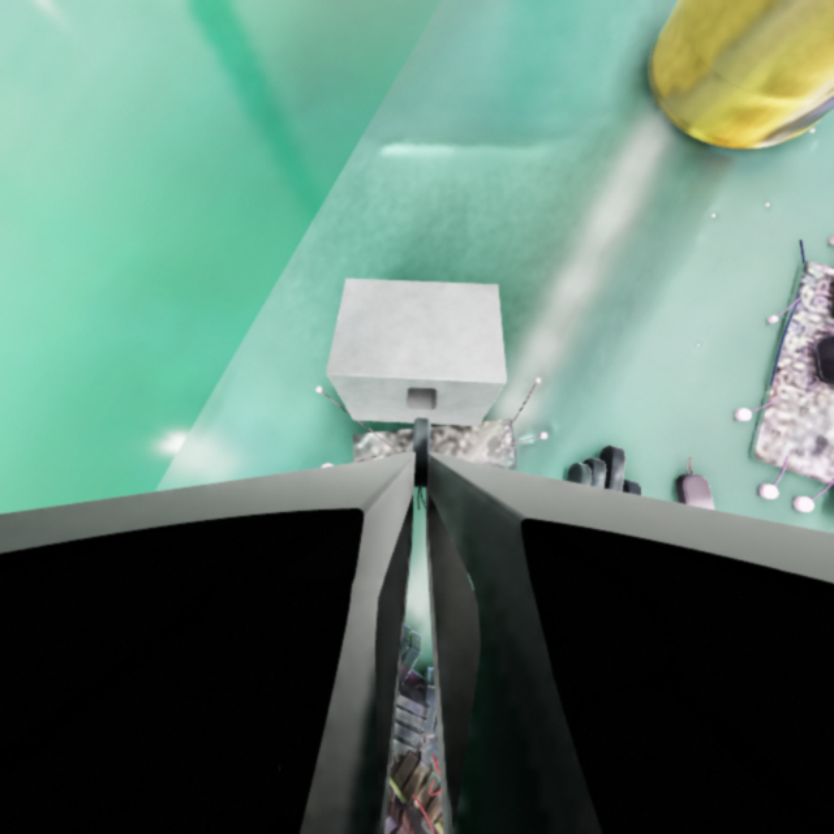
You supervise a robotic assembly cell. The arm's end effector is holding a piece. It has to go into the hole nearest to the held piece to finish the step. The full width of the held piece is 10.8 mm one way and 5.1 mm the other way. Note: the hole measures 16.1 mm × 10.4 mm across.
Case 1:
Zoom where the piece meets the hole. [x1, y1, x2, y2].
[330, 350, 520, 540]
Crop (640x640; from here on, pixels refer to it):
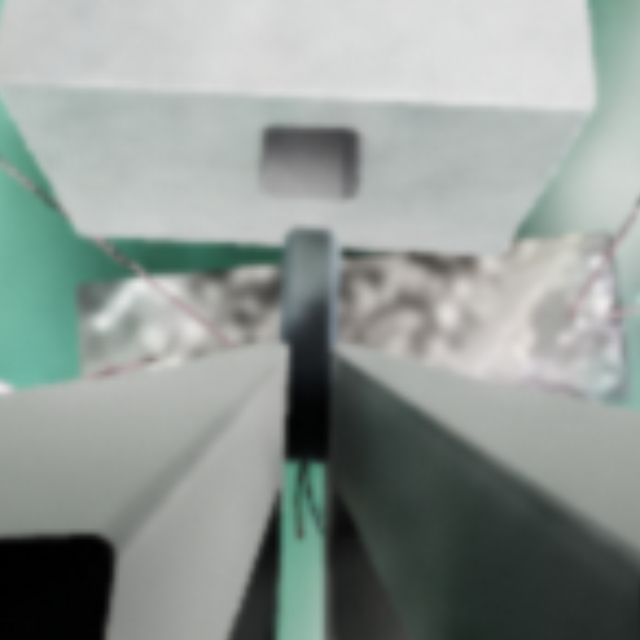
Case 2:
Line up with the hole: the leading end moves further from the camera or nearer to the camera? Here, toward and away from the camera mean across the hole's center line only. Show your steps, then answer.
Leading end at (311, 227), hole at (309, 166)
Gap along the axis ≈ 7.3 mm
Pushed straight in, it lands at (315, 157)
Its miss has a component of 8.7 px nearer to the camera
Scale that way ≈ 4.59 px/mm
Offset = 8.7 / 4.59 = 1.9 mm
=> further
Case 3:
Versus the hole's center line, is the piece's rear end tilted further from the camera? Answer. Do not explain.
yes
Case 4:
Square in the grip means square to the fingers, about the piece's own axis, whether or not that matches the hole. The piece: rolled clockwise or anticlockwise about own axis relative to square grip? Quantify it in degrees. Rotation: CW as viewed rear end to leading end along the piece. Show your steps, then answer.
Across its leading end, its midline runs from (285, 226) to (338, 228)
Square in the fingers, that would run from (285, 226) to (338, 228)
So it's rolled about 0°
=> 0 deg
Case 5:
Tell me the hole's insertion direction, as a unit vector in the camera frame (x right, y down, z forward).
[0.05, -0.92, 0.39]
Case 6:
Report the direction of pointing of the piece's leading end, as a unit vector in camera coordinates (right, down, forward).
[0.03, -0.99, 0.10]
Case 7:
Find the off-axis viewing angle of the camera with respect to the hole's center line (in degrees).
64
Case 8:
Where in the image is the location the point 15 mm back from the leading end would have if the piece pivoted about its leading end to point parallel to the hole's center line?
(304, 385)
